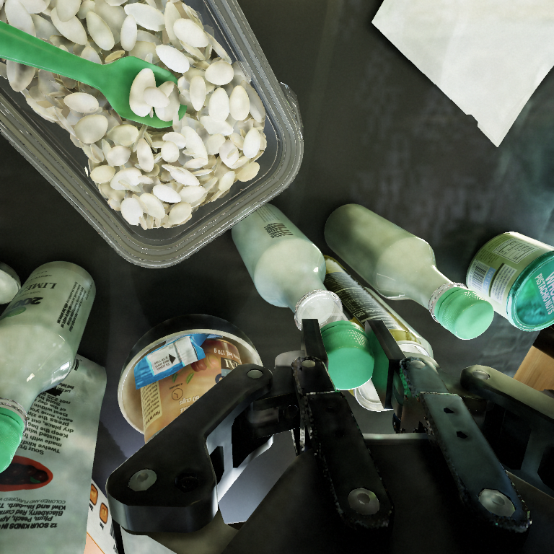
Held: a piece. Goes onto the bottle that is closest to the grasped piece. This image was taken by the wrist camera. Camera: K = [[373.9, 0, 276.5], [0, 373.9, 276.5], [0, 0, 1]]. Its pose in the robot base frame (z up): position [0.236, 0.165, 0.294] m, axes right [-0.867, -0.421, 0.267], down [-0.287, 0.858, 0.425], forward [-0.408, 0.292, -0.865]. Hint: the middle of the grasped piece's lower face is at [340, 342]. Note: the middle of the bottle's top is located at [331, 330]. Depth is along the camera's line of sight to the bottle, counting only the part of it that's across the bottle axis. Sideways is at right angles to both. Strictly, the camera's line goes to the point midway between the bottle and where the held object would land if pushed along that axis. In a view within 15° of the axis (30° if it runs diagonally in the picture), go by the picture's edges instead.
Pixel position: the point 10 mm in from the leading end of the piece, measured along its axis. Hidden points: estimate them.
[343, 356]
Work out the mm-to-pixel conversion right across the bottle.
2.0
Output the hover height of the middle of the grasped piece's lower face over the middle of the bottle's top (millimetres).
10.5
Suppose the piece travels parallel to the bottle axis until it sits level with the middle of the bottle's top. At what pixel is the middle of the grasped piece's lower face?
[331, 330]
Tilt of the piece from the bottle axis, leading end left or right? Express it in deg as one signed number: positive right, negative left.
14
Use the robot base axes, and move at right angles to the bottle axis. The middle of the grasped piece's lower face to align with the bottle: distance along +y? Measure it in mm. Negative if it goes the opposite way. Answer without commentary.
0.2
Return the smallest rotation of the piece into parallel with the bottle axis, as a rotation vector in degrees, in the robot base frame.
[8, -13, 0]
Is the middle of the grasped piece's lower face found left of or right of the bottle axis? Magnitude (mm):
0.1 mm right
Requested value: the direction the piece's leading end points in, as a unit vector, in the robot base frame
[-0.23, -0.13, -0.96]
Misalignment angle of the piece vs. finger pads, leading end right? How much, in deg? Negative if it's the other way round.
0
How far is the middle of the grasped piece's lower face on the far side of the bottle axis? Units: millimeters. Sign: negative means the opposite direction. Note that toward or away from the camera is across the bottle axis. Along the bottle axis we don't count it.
-0.1
